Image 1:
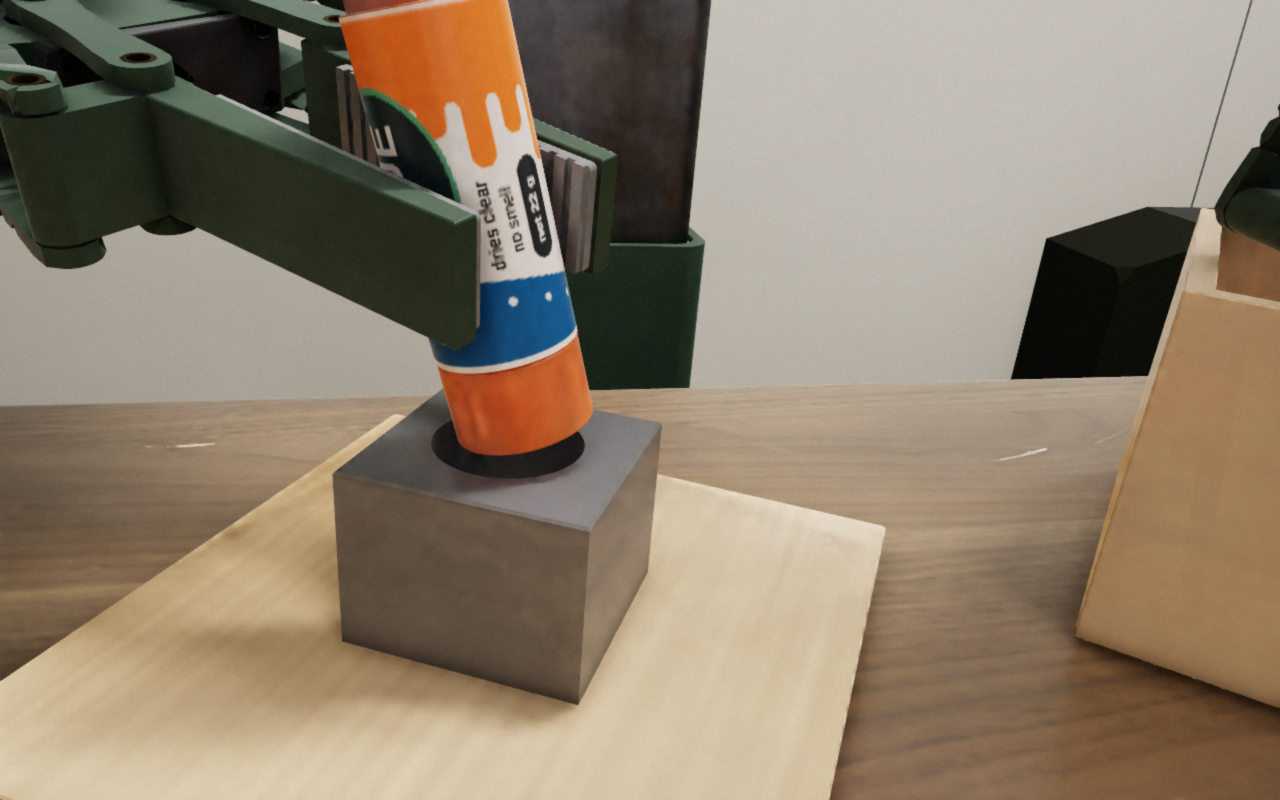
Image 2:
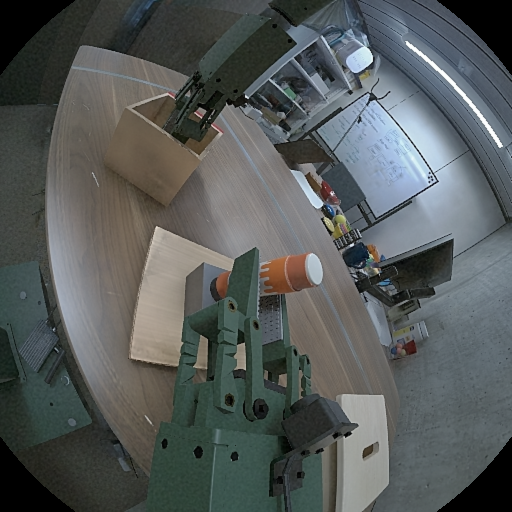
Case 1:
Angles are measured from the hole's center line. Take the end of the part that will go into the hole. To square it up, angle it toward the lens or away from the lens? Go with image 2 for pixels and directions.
Toward the lens
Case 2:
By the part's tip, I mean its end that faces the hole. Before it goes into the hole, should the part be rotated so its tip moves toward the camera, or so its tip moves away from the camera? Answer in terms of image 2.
It should be rotated so its tip moves toward the camera.
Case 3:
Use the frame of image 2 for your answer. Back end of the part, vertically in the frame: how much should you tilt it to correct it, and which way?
13.5°, up
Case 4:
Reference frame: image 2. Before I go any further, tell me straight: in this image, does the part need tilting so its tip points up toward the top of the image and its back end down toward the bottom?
No
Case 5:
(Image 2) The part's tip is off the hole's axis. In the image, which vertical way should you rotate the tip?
Down
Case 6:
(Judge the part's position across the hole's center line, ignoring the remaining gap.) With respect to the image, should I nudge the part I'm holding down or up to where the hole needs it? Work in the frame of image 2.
down
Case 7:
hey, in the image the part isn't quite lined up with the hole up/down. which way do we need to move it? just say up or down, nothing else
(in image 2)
down
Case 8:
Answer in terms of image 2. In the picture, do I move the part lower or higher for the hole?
Move it lower in the picture.
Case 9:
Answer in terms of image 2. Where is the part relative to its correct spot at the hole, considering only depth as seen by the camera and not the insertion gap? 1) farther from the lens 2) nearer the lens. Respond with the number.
1
